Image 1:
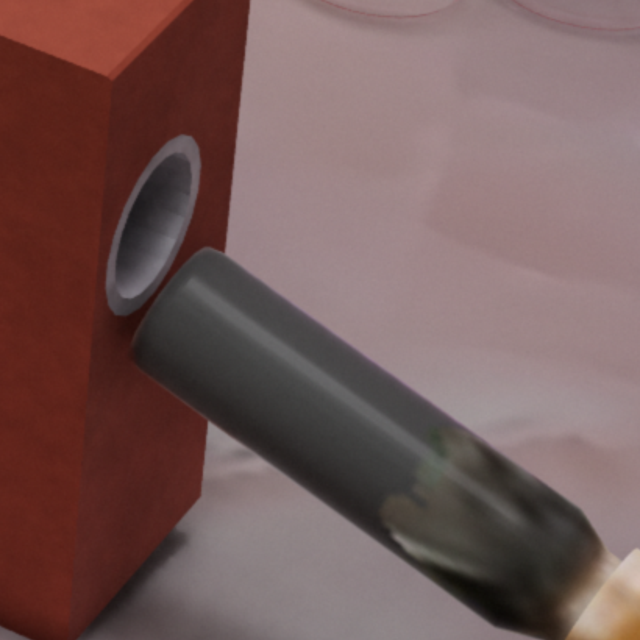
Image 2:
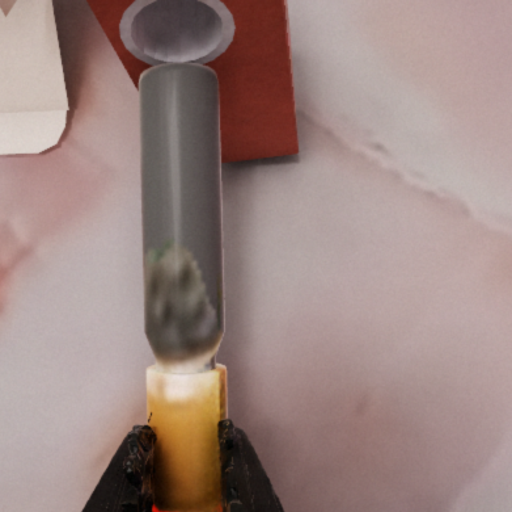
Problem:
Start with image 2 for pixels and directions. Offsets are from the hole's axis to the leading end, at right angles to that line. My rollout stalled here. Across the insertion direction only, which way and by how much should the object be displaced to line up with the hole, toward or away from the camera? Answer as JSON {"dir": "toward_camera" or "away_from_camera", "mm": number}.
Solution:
{"dir": "toward_camera", "mm": 8}

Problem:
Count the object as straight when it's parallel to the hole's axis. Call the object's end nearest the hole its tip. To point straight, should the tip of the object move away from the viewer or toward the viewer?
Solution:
away

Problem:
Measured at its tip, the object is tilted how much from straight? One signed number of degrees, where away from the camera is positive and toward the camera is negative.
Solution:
-16°

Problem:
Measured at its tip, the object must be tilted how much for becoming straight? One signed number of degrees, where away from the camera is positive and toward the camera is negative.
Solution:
+16°
